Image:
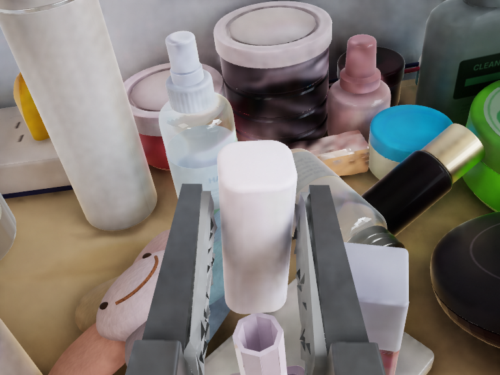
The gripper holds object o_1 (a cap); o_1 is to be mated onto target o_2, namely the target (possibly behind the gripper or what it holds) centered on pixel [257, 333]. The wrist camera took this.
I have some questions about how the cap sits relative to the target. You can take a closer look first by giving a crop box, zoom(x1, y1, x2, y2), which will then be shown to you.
zoom(90, 105, 360, 375)
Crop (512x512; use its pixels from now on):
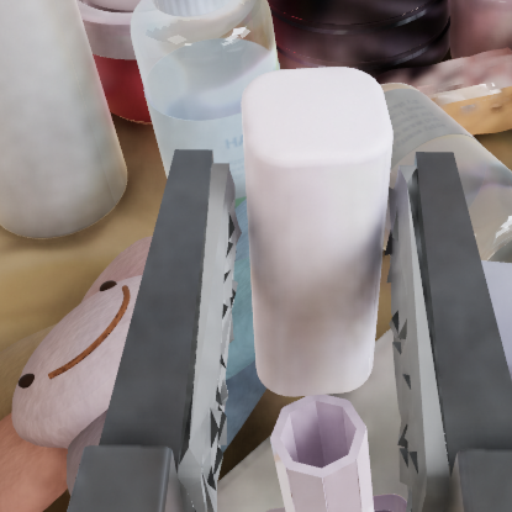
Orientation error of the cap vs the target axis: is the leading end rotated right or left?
left
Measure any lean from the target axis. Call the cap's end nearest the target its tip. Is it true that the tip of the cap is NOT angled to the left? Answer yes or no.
no
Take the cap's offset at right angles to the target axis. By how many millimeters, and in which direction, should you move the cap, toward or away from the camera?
4.1 mm toward the camera
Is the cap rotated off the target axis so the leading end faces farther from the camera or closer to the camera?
farther
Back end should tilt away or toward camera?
away
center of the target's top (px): (318, 433)
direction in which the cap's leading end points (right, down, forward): [0.00, 0.74, 0.68]
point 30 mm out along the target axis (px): (297, 303)
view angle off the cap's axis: 36°
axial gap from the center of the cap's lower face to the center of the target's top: 0.0153 m
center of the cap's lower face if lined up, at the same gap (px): (308, 372)
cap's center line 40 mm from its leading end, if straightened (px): (279, 129)
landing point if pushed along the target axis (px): (321, 408)
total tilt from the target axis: 6°
